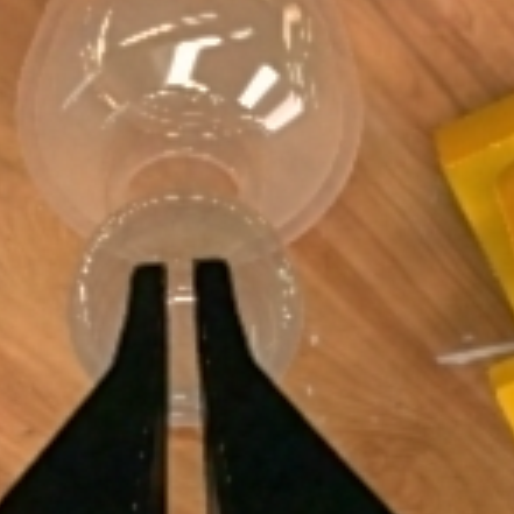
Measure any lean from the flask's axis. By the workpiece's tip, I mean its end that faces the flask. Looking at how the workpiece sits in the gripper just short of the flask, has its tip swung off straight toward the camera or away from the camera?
Its tip has swung 24° away from the camera.
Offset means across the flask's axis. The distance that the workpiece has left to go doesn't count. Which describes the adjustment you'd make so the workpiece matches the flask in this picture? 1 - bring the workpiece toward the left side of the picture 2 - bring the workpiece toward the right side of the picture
1
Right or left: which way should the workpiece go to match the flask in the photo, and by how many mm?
Left, 1.6 mm
